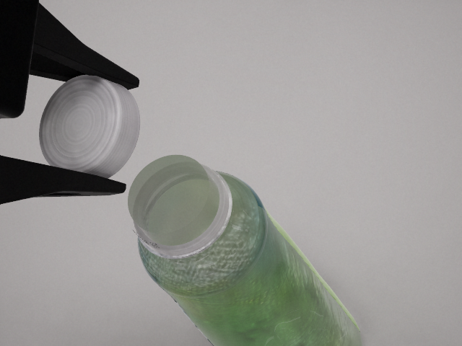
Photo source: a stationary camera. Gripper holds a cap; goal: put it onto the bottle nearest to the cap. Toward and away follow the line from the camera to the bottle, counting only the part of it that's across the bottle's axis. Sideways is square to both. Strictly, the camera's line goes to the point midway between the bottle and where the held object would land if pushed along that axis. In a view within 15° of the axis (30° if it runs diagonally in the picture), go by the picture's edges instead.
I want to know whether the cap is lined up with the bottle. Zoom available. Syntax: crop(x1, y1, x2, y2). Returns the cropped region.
crop(0, 0, 240, 240)
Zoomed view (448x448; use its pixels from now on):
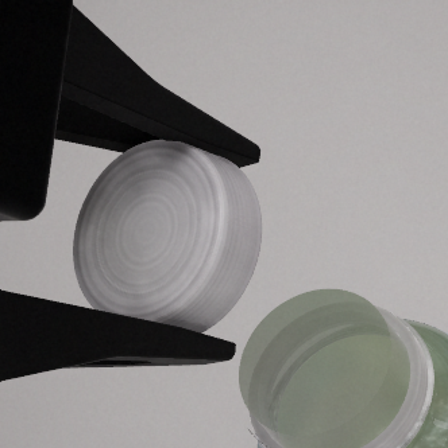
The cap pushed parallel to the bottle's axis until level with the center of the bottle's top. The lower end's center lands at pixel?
(238, 309)
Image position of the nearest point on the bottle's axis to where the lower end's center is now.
(261, 299)
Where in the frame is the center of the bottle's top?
(314, 361)
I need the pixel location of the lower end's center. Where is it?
(184, 246)
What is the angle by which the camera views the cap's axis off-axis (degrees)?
42°
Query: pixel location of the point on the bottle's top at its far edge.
(270, 310)
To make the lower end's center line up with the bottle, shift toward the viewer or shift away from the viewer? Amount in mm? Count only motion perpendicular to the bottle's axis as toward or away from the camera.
Toward, 23.2 mm
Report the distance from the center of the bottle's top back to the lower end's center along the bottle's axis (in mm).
28.7 mm
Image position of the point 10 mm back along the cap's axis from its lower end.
(154, 234)
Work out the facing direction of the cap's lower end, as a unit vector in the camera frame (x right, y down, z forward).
[0.56, 0.23, 0.80]
